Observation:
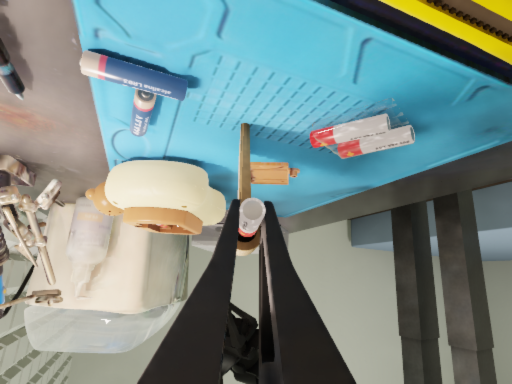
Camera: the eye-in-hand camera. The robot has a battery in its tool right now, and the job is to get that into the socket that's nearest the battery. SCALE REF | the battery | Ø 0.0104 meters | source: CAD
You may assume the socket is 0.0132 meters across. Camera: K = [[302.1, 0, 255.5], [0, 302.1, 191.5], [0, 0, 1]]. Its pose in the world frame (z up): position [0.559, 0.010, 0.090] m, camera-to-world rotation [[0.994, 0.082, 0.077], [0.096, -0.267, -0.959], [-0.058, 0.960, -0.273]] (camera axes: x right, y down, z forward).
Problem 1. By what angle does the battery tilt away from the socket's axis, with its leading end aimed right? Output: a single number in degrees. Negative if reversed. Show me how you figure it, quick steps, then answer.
Leading end at (247, 227)
30 mm back along its center line: (250, 216)
If it were straight, that would be at (250, 217)
The difference has a component of 0.3 px left
At about 2.27 px/mm, that's 0.3 / 2.27 = 0.1 mm
Its tail end leans asin(0.1 / 30) = 0° that way
Answer: 0
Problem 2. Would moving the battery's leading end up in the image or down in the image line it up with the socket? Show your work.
Leading end at (247, 227), socket at (244, 229)
Gap along the axis ≈ 0.2 mm
Pushed straight in, it lands at (247, 227)
Its miss has a component of 2.1 px up in the image
Scale that way ≈ 1.86 px/mm
Offset = 2.1 / 1.86 = 1.1 mm
Answer: down
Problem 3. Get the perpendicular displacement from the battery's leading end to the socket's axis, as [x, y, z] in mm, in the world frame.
[-1.2, 0.0, 1.2]
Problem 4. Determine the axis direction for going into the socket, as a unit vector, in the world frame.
[0.01, -1.00, 0.00]
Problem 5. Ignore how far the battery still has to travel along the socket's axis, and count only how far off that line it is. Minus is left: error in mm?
1.2 mm
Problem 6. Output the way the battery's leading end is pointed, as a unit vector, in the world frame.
[0.02, -1.00, 0.01]
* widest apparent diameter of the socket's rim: 25 px
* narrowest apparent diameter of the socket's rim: 24 px
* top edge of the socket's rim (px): (245, 217)
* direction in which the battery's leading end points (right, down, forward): [-0.08, 0.27, 0.96]
